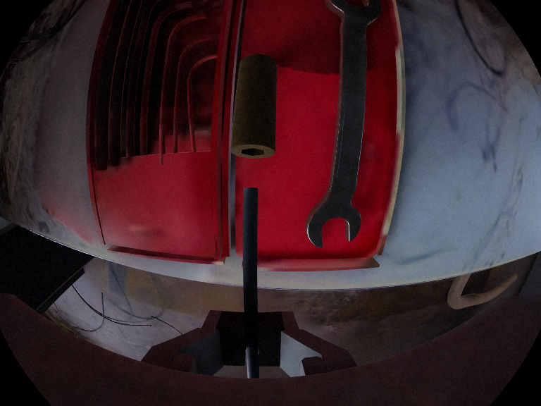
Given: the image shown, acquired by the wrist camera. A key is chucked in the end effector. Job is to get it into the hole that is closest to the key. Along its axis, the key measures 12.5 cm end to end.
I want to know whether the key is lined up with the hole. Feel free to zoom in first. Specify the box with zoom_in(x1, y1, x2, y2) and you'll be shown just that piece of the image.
zoom_in(180, 130, 340, 290)
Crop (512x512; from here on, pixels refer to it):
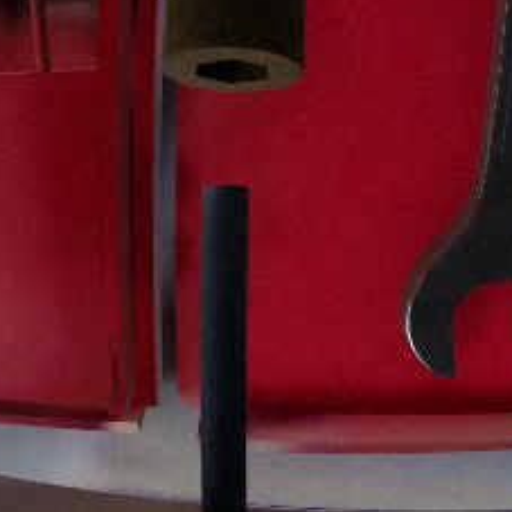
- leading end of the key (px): [225, 187]
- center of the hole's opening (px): [232, 72]
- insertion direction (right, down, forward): [0.03, -1.00, 0.07]
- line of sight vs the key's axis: 82°
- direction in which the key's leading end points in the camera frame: [0.00, -1.00, 0.06]
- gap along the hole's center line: 0.0139 m
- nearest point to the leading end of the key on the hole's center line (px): [227, 185]
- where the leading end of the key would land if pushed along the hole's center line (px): [230, 76]
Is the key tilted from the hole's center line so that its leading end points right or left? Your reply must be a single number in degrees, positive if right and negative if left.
-1
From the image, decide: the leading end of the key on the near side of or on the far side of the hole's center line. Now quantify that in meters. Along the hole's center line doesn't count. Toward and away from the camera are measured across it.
far side, 0.0018 m
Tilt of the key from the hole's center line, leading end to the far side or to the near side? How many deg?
near side, 1°
